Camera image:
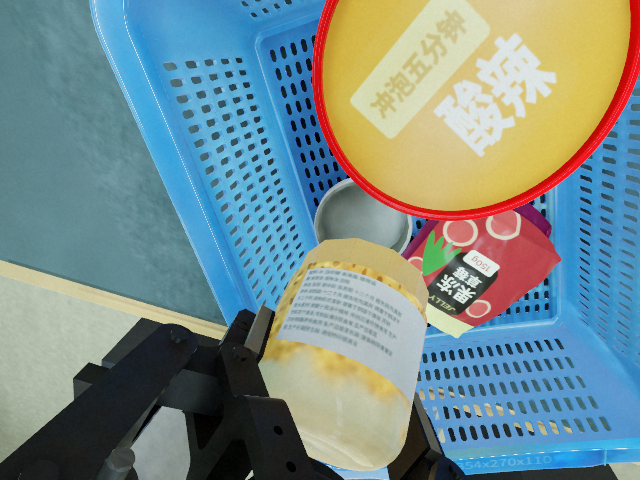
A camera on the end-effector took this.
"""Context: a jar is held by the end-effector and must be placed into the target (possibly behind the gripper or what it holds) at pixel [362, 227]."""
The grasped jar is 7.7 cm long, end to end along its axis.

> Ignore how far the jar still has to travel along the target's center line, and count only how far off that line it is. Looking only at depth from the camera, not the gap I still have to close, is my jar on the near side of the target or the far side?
It's on the near side.
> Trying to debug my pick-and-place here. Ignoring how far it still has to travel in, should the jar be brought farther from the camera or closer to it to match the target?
Farther
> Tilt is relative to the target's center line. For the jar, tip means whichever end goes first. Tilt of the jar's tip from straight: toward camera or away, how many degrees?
Toward, 24°
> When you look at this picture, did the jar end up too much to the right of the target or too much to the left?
right
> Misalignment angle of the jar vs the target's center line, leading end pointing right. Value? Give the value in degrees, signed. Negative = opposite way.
+14
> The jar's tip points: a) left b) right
b
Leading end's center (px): (363, 282)
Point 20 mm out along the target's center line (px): (361, 239)
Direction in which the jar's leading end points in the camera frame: [0.34, -0.71, 0.61]
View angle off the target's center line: 22°
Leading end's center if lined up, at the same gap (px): (359, 289)
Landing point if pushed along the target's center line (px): (365, 221)
